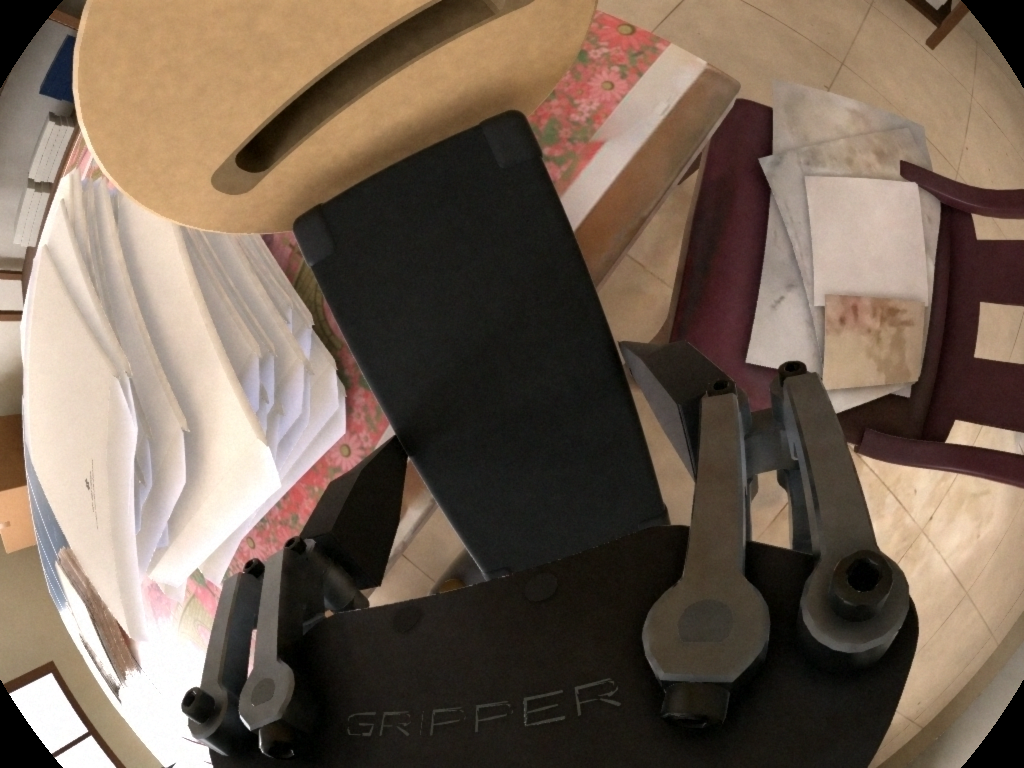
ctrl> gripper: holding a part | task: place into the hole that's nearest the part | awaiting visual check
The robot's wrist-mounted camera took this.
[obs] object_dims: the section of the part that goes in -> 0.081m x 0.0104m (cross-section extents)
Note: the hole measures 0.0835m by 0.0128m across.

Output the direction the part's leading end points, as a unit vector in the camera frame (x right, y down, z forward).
[-0.39, -0.87, -0.31]
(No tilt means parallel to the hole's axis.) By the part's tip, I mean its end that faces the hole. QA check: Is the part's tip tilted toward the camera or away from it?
The tip is tilted 21° toward the camera.
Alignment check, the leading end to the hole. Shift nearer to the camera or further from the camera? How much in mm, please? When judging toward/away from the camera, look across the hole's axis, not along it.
nearer, 31.2 mm
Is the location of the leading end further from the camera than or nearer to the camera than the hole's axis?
further
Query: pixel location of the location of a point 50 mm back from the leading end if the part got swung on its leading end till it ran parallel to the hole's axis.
(460, 298)
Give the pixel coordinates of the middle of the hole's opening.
(358, 73)
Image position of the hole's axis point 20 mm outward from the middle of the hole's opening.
(379, 120)
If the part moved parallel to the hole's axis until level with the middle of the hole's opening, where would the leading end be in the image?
(387, 140)
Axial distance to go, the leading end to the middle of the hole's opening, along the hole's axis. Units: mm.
9.4 mm
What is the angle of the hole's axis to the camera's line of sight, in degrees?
39 degrees
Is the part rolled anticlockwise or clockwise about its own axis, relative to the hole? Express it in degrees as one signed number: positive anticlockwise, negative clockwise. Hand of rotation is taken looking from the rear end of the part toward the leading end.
-5
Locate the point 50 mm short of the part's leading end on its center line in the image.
(462, 304)
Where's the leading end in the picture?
(396, 160)
